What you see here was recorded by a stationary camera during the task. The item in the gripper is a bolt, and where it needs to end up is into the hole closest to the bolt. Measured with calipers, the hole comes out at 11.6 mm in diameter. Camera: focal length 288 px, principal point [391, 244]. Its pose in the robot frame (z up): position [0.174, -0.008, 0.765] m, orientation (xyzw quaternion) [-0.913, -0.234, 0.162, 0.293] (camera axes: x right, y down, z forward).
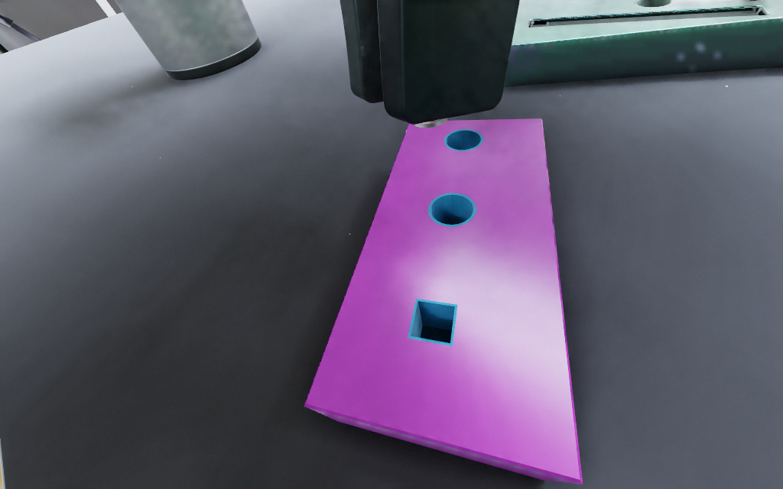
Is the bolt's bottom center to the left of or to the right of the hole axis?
Left
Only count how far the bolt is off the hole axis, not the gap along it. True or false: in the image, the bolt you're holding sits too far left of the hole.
True
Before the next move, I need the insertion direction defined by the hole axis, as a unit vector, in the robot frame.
[0.00, 0.00, -1.00]
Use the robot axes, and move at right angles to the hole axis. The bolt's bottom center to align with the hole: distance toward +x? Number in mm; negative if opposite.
5.6
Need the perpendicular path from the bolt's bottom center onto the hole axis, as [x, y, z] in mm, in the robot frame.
[5.6, -0.4, 0.0]
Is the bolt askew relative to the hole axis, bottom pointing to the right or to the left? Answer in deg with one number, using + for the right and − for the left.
0
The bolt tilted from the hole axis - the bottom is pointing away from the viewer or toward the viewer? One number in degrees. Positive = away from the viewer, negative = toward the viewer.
-6
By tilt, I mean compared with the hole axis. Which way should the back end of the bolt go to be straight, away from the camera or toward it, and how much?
Toward the camera, 6 degrees.
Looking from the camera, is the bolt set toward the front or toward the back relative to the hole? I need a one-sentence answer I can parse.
It is set toward the back.
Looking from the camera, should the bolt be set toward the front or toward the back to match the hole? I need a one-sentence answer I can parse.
It should be set toward the front.
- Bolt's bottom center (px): [429, 119]
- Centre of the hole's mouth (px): [451, 209]
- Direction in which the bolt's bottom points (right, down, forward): [0.14, 0.69, 0.71]
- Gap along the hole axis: 25.5 mm
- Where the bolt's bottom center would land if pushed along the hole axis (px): [434, 202]
